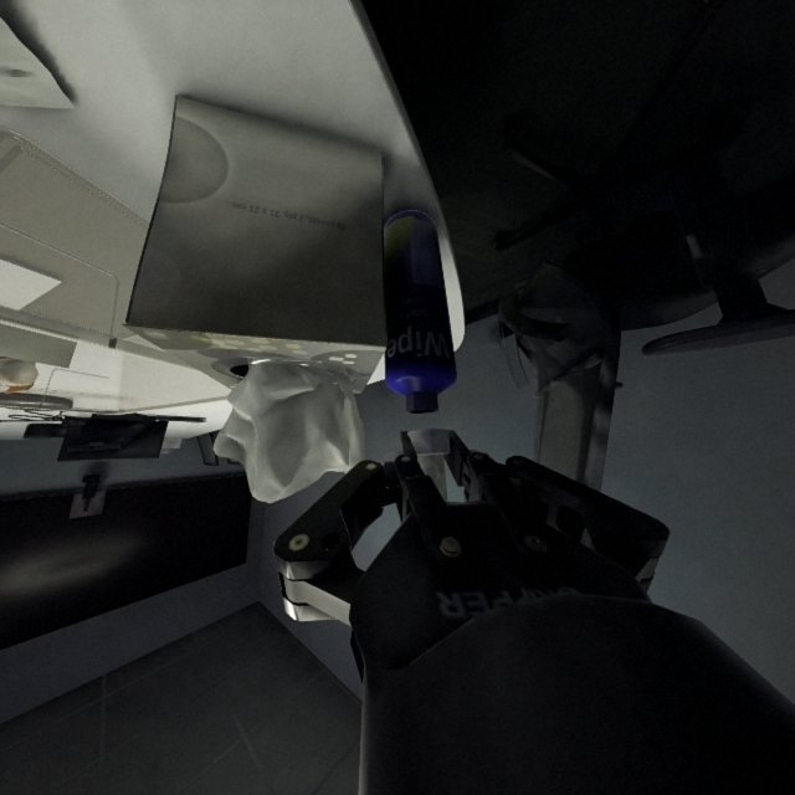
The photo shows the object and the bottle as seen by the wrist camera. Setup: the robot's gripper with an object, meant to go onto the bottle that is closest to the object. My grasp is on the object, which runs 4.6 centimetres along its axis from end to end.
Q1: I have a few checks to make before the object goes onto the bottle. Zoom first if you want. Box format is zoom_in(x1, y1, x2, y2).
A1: zoom_in(360, 380, 490, 510)
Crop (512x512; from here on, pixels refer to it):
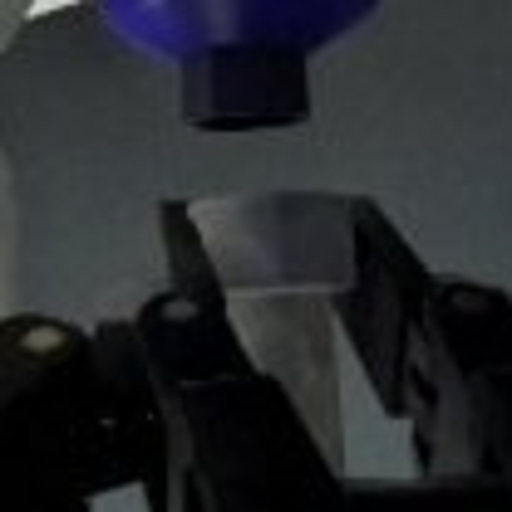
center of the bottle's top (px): (248, 122)
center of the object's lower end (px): (268, 204)
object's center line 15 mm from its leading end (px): (275, 290)
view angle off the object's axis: 82°
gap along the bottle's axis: 14 mm
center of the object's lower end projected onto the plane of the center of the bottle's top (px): (263, 125)
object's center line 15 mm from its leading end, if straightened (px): (274, 290)
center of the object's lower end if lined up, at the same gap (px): (253, 203)
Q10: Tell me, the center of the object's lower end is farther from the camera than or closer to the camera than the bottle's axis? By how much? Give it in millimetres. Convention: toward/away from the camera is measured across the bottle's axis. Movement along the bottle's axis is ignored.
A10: Can't tell exactly from this view: somewhere between 11 mm closer and 14 mm farther. A closer look or another angle would help.
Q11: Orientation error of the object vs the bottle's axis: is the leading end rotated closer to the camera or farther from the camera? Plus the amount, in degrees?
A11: 5° farther
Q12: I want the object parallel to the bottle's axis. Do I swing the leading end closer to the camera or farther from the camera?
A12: closer
